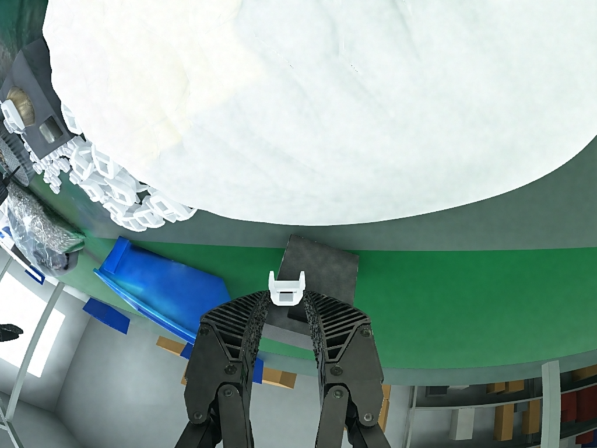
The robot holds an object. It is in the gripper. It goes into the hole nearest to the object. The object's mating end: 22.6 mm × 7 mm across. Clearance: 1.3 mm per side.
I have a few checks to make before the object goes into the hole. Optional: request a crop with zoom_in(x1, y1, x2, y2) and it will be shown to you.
zoom_in(200, 250, 340, 390)
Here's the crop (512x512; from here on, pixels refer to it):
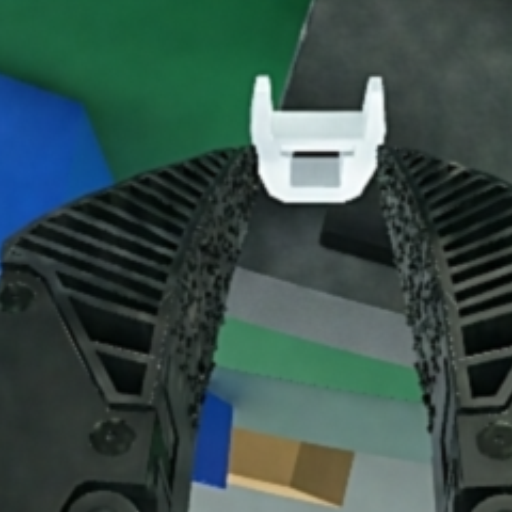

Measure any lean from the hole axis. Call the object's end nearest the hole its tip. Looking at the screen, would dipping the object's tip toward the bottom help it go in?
No

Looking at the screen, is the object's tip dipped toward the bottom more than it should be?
Yes

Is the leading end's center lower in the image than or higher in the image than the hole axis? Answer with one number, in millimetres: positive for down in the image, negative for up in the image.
-8.9

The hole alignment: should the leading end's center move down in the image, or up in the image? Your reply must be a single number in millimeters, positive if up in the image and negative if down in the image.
-8.9

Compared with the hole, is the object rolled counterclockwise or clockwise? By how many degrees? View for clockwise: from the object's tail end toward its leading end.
15° counterclockwise

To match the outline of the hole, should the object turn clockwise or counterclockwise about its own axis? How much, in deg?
15° clockwise

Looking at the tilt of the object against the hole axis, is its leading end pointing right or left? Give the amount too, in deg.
8° right

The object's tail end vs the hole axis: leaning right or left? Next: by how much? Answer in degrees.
8° left

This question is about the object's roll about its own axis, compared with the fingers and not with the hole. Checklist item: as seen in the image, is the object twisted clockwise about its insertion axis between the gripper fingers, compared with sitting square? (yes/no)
No

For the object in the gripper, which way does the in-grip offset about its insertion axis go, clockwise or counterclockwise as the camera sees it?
counterclockwise
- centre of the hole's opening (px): (387, 241)
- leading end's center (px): (313, 188)
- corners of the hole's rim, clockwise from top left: (329, 199), (454, 235), (444, 281), (317, 245)
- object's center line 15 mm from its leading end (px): (316, 143)
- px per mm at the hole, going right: 5.1
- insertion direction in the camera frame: [-0.21, 0.58, 0.79]
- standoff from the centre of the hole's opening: 1.8 mm
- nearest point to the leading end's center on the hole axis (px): (389, 238)
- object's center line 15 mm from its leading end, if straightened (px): (328, 161)
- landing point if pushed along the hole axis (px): (312, 191)
